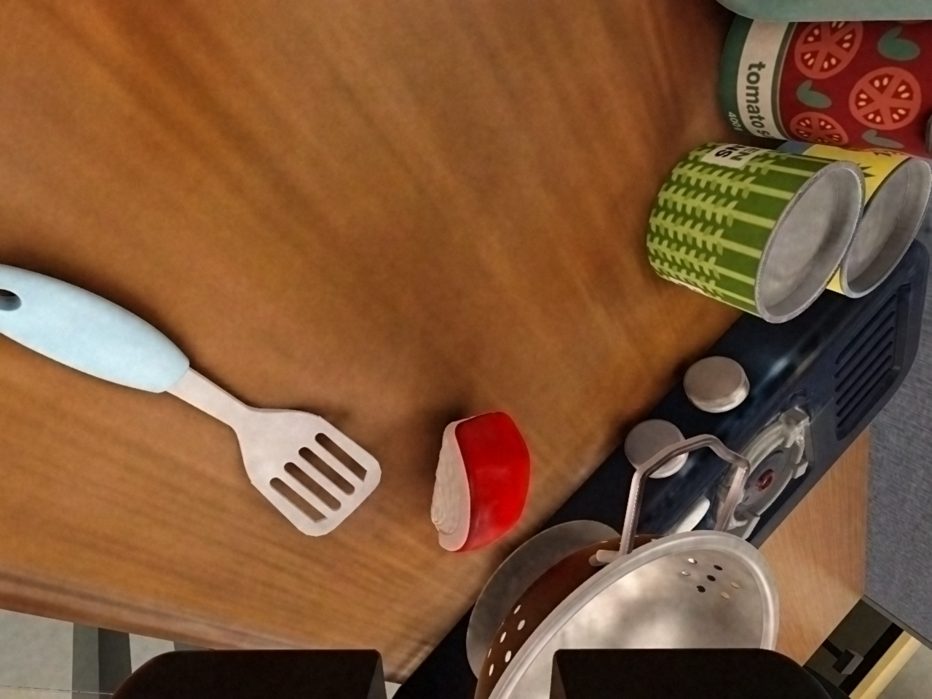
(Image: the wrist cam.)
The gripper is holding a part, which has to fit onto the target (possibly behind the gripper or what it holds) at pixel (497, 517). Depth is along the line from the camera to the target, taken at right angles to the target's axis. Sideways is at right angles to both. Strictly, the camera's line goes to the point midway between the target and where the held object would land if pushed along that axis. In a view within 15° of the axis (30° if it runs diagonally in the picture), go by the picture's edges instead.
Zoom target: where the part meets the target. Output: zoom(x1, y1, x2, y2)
zoom(350, 389, 660, 699)
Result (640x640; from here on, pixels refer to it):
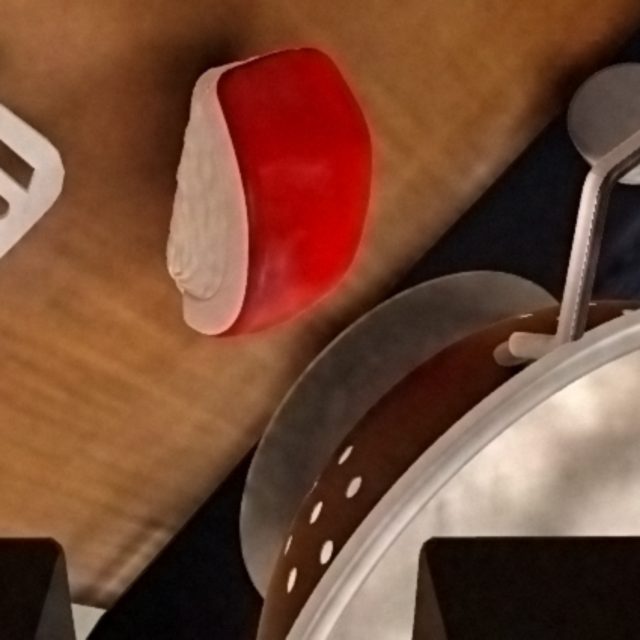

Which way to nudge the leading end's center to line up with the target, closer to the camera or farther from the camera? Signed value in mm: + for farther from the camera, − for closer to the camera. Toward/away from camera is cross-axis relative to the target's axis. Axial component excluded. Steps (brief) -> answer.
Leading end at x=420, y=451, target at x=305, y=264
Gap along the axis ≈ 38.8 mm
Pushed straight on, it lands at x=278, y=276
Its miss has a component of 9.6 px closer to the camera
Scale that way ≈ 3.22 px/mm
Offset = 9.6 / 3.22 = 3.0 mm
Answer: 3.0

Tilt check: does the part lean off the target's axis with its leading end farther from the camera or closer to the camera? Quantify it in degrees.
farther, 13°
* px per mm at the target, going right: 5.7
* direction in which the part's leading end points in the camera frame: [-0.43, -0.26, 0.86]
